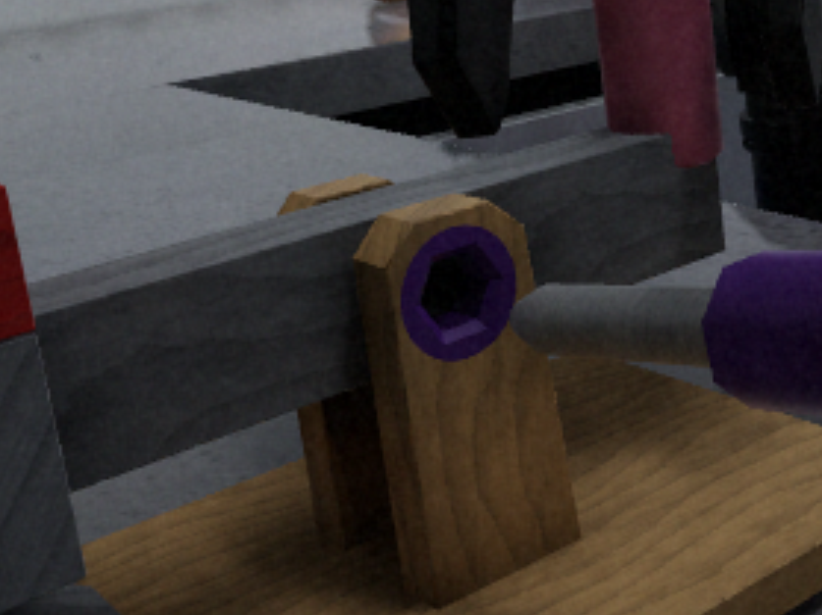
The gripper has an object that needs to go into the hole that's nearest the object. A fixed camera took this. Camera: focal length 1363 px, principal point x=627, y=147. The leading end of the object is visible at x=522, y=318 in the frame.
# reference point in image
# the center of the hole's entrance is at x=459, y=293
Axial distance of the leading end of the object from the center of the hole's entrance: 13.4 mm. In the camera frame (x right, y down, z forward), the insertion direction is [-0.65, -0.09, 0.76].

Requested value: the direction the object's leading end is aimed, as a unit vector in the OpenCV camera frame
[-0.67, 0.06, 0.74]

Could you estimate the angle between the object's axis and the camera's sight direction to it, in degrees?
38

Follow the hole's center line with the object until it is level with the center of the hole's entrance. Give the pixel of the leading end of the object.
x=458, y=297

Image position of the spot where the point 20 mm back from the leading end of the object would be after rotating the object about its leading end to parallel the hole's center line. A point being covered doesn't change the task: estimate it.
x=634, y=354

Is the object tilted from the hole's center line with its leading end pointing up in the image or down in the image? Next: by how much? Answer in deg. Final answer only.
9° down

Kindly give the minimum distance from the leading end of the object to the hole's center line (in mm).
0.6
